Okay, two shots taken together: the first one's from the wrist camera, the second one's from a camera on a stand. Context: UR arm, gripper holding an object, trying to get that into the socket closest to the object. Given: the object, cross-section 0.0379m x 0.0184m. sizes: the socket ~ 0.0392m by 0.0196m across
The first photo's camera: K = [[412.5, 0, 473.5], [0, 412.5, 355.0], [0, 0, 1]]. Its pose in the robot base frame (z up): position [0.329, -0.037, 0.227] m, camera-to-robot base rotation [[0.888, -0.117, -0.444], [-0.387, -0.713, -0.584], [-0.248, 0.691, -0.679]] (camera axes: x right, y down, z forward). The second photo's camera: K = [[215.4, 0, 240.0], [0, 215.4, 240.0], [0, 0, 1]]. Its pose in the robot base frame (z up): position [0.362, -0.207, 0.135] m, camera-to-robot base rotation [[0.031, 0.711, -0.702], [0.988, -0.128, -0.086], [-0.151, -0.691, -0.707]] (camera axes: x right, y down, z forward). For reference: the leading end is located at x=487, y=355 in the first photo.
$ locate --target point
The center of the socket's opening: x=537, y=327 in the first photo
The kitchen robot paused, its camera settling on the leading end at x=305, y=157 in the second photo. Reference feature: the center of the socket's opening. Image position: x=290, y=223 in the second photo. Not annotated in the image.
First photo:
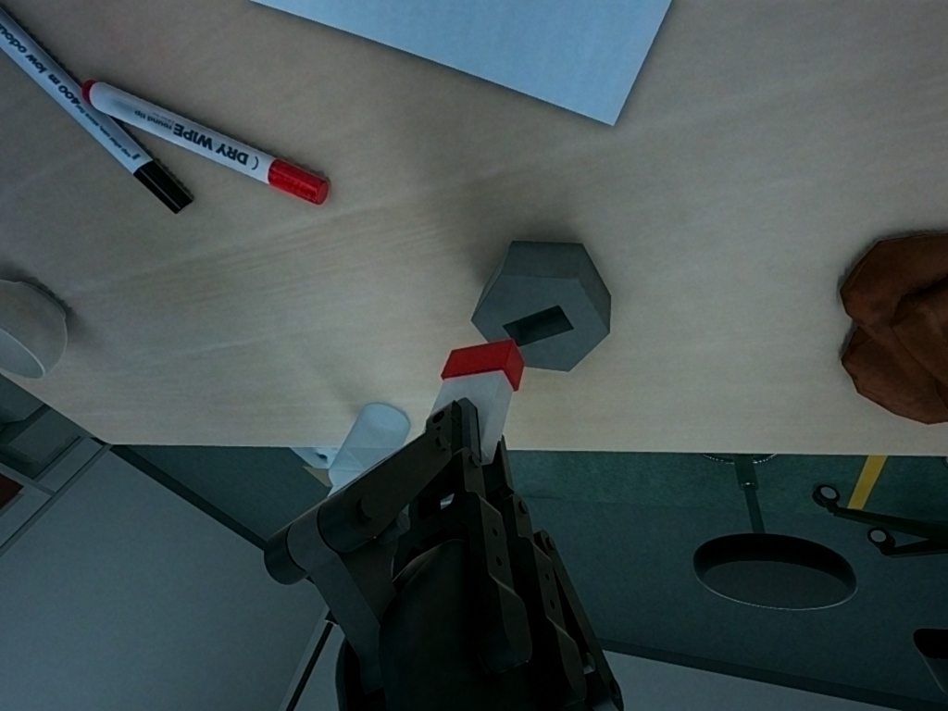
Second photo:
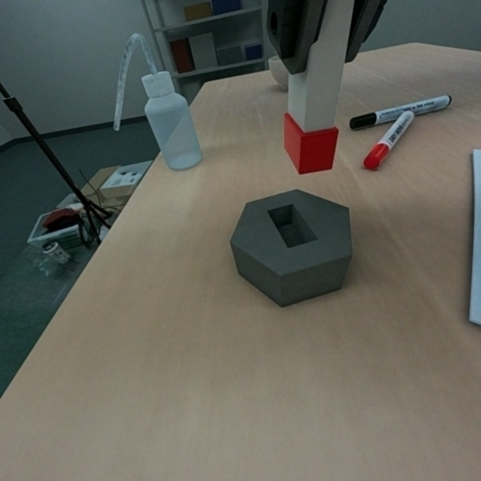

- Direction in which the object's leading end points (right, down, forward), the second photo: [0.14, 0.69, 0.71]
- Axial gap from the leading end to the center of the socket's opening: 0.0347 m
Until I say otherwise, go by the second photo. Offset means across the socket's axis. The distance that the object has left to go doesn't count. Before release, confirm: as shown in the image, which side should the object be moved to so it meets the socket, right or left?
Left
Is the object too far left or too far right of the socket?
right
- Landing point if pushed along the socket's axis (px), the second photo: x=302, y=203
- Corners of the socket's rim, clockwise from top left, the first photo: x=501, y=325, x=558, y=304, x=574, y=328, x=518, y=347
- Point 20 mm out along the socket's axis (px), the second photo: x=290, y=198
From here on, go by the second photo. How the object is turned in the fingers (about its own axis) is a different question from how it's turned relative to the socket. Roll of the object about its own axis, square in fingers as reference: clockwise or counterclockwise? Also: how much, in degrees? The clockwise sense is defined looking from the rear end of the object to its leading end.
13° clockwise
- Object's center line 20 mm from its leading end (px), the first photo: x=478, y=382
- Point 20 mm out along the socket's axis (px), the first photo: x=532, y=349
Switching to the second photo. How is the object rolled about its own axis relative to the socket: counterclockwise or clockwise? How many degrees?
9° clockwise
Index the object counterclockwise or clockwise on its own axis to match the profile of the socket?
Counterclockwise
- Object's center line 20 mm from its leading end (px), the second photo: x=308, y=122
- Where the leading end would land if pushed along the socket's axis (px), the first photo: x=500, y=316
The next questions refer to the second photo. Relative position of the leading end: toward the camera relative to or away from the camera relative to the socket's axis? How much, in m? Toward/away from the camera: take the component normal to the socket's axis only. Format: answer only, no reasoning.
0.0217 m away
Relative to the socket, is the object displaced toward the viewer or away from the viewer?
Away from the viewer
